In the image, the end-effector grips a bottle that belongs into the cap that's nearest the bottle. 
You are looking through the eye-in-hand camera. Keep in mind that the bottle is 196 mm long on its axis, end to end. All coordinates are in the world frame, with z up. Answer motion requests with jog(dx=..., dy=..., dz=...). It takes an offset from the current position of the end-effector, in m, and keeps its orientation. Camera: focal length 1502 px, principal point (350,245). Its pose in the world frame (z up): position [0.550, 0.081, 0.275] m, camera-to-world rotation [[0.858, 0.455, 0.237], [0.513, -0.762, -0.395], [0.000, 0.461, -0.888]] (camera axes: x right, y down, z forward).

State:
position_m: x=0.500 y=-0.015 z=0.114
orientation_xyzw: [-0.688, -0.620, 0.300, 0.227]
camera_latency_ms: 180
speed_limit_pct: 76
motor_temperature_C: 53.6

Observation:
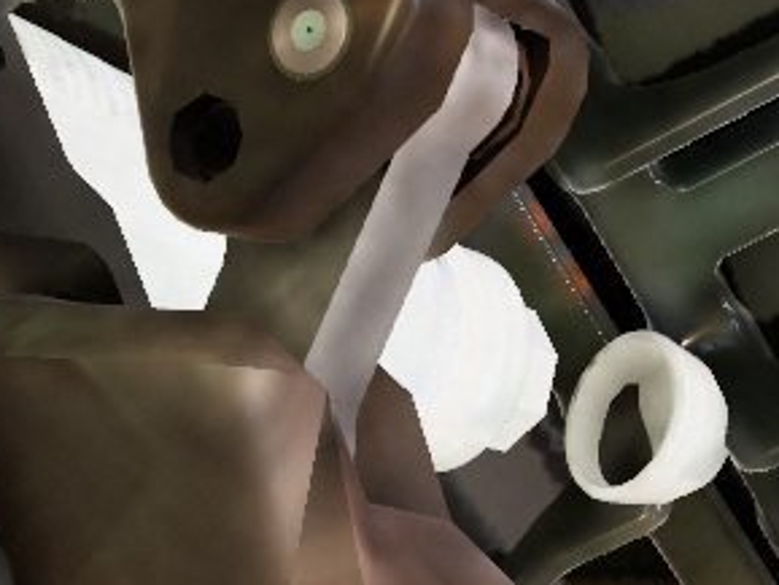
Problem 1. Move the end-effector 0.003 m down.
jog(dx=0.000, dy=0.000, dz=-0.003)

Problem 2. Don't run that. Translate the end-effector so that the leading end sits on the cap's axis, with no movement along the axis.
jog(dx=0.000, dy=0.001, dz=-0.001)
